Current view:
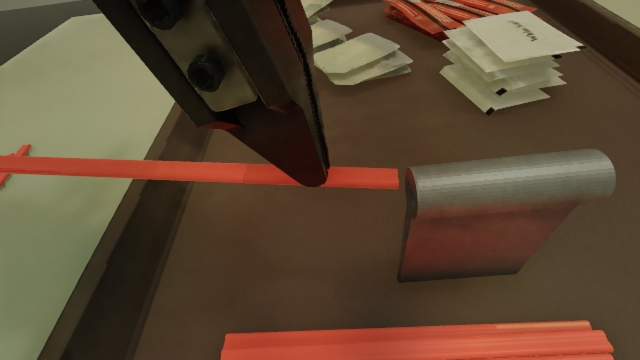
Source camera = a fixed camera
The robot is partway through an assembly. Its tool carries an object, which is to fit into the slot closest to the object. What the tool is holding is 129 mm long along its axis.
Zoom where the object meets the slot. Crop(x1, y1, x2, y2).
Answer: crop(310, 130, 430, 250)
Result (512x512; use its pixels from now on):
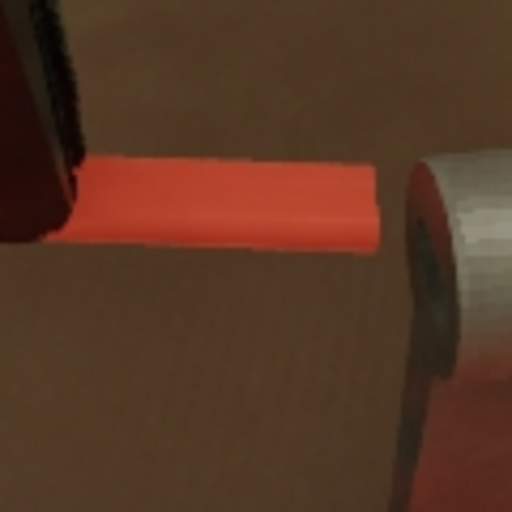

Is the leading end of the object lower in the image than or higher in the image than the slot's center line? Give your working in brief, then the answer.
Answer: Leading end at x=373, y=208, slot at x=430, y=270
Gap along the axis ≈ 3.0 mm
Pushed straight in, it lands at x=420, y=204
Its miss has a component of 66.7 px up in the image
Scale that way ≈ 15.61 px/mm
Offset = 66.7 / 15.61 = 4.3 mm
Final answer: Higher

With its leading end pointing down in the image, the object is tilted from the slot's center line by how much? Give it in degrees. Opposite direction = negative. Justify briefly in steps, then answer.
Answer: Leading end at x=373, y=208
10 mm back along its center line: x=217, y=202
If it were straight, that would be at x=218, y=224
The difference has a component of 21.3 px up in the image
At about 15.31 px/mm, that's 21.3 / 15.31 = 1.4 mm
Its tail end leans asin(1.4 / 10) = 8° that way, so its leading end points down in the image
Final answer: +8

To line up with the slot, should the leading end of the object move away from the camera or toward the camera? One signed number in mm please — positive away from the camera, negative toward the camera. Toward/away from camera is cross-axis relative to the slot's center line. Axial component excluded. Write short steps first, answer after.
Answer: Leading end at x=373, y=208, slot at x=430, y=270
Gap along the axis ≈ 3.0 mm
Pushed straight in, it lands at x=420, y=204
Its miss has a component of 2.3 px away from the camera
Scale that way ≈ 3.37 px/mm
Offset = 2.3 / 3.37 = 0.7 mm
Final answer: -0.7
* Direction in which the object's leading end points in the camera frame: [0.99, 0.04, -0.10]
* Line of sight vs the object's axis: 81°
